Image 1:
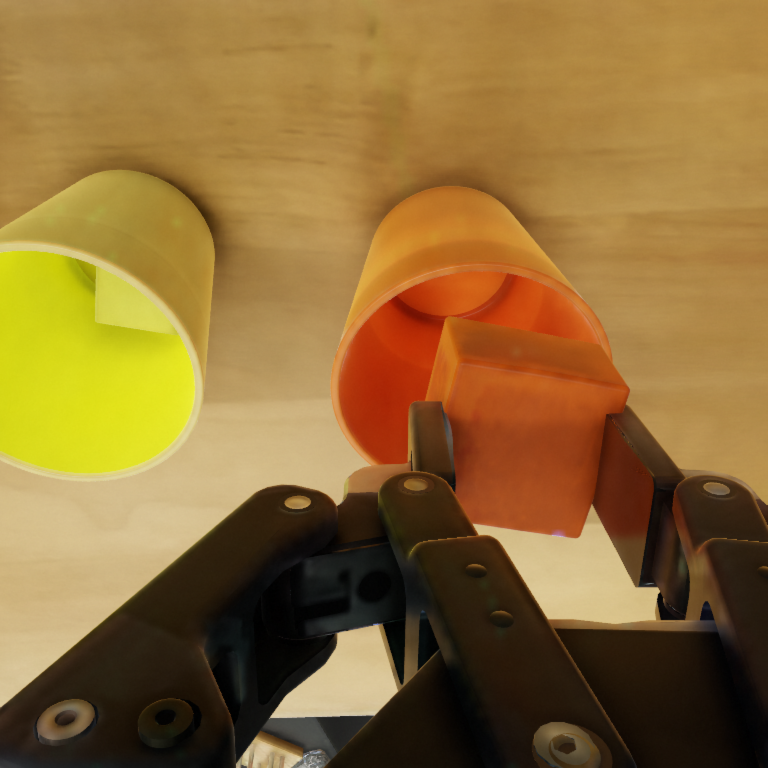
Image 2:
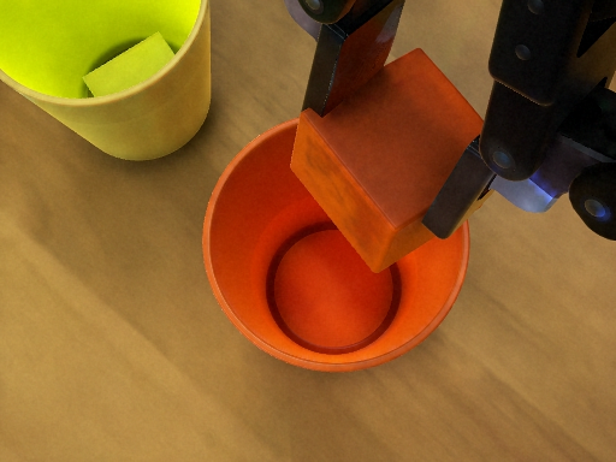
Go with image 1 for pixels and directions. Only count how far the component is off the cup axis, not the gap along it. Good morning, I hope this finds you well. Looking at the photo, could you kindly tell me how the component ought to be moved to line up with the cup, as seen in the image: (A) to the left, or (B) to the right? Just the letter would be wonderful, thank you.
A
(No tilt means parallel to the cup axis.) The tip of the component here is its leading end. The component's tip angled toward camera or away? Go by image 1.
away
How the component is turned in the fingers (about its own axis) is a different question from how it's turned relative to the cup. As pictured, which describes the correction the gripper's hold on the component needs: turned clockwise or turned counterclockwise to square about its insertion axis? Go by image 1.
It needs to be turned counterclockwise.
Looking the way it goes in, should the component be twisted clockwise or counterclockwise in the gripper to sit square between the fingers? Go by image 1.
It should be twisted counterclockwise in the gripper.
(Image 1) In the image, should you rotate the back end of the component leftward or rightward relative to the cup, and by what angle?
Leftward, 2°
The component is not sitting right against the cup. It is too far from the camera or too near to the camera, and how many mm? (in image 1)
Too near to the camera, by 12.6 mm.
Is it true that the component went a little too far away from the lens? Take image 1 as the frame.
No
